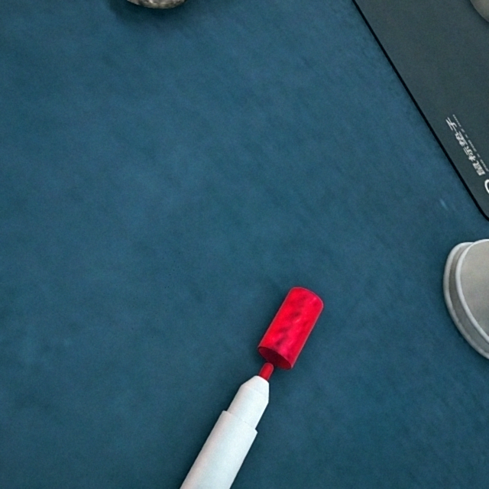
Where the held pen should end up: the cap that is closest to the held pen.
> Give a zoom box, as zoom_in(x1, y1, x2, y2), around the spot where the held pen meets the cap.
zoom_in(210, 320, 330, 440)
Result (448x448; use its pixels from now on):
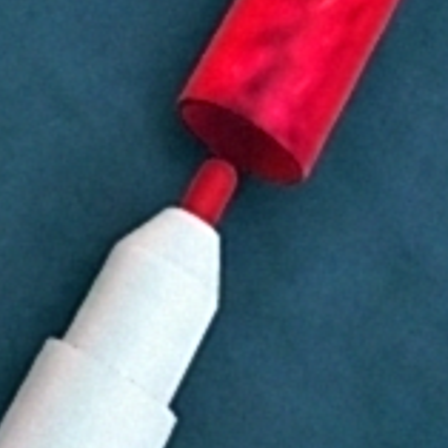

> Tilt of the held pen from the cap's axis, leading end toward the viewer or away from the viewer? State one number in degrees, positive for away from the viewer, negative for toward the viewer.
-1

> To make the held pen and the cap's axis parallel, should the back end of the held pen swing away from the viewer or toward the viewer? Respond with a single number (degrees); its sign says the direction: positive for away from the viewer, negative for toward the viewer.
-1

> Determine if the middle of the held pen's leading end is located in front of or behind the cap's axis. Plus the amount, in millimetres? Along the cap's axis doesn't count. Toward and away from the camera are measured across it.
0.4 mm in front

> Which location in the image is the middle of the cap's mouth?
(238, 143)

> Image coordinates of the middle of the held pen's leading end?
(224, 163)

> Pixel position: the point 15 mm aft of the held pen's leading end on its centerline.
(156, 294)

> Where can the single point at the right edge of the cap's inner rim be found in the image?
(294, 178)

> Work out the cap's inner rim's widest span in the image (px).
130

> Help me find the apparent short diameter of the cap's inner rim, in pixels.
40

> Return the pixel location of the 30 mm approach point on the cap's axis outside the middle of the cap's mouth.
(93, 409)

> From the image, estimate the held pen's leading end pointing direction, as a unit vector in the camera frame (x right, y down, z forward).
[0.49, -0.72, 0.49]

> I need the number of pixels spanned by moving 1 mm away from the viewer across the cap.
3.0

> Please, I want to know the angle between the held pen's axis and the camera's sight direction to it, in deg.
74

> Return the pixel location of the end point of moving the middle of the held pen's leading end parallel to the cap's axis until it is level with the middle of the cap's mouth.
(236, 141)

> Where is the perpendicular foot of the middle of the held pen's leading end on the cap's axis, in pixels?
(226, 166)
